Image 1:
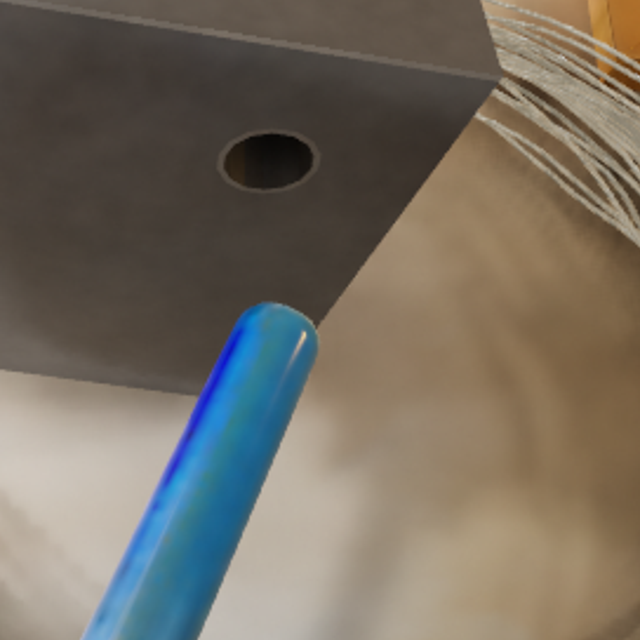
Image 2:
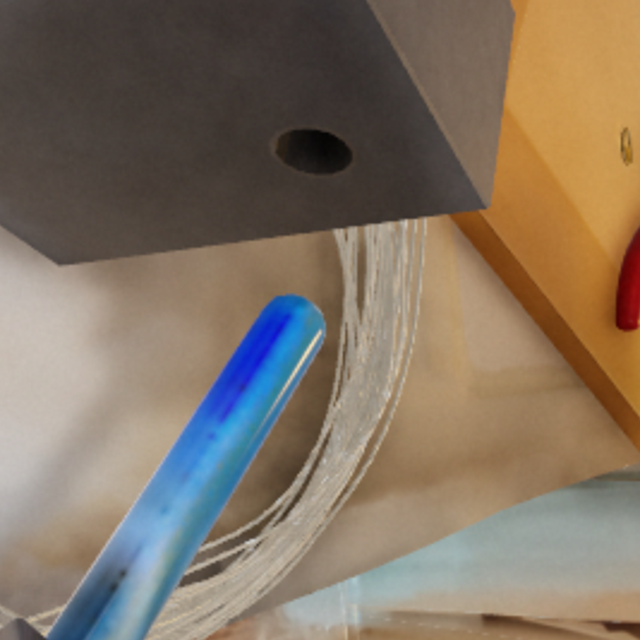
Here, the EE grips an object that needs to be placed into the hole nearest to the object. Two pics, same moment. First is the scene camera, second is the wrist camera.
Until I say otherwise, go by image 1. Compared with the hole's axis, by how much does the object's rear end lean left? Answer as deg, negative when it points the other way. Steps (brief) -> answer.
Leading end at [286, 318]
30 mm back along its center line: [165, 578]
If it were straight, that would be at [304, 617]
The difference has a component of 138.1 px left
At about 11.43 px/mm, that's 138.1 / 11.43 = 12.1 mm
Its rear end leans asin(12.1 / 30) = 24° that way, so its leading end points right
=> 24
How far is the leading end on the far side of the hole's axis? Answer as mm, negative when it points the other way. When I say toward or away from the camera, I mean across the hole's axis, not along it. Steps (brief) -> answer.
Image 1: leading end at [286, 318], hole at [268, 162]
Image 2: leading end at [302, 311], hole at [313, 152]
Let g be the gap along the axis, d the offset away from image 1's camera, and s the offset to the right in image 1
s ≈ 1.1 mm
In image 1 it looks 16.8 mm out along the axis: 0.75 g + 0.66 d = 16.8
In image 2 it looks 2.6 mm across the axis (right is positive): -0.6 d + 0.8 s = 2.6
Solving: g = 24.9 mm, d = -2.9 mm
=> -2.9
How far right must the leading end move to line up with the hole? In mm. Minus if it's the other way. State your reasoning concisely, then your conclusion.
Leading end at [286, 318], hole at [268, 162]
Gap along the axis ≈ 25.0 mm
Pushed straight in, it lands at [276, 146]
Its miss has a component of 9.0 px right
Scale that way ≈ 8.06 px/mm
Offset = 9.0 / 8.06 = 1.1 mm
=> -1.1
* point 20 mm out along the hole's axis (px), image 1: [275, 293]
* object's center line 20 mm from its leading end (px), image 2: [231, 422]
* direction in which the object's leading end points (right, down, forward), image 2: [0.50, -0.73, 0.47]
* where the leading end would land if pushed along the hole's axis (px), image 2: [333, 149]
